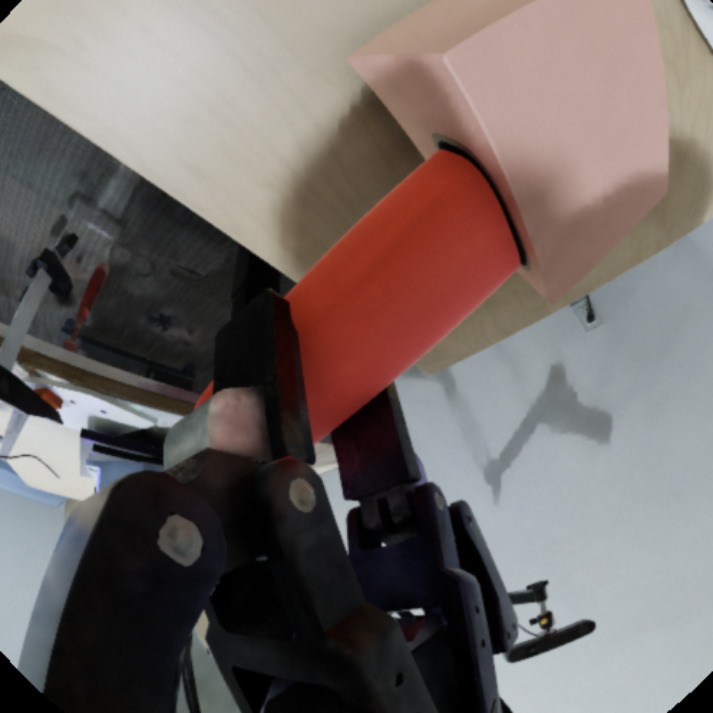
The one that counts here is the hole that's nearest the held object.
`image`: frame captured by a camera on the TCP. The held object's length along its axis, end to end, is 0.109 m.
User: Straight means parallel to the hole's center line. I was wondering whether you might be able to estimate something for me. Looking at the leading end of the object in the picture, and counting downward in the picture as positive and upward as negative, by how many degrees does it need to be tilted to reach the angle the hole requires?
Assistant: +1.9°
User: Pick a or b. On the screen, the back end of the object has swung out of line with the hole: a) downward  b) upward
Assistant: a
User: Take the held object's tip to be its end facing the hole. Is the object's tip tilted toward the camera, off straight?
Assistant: No.
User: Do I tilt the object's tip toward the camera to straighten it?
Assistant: Yes.
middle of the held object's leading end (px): (483, 213)
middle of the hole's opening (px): (487, 208)
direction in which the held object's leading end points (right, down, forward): [0.72, -0.67, -0.19]
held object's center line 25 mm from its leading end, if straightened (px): (410, 276)
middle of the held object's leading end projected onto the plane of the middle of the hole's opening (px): (490, 208)
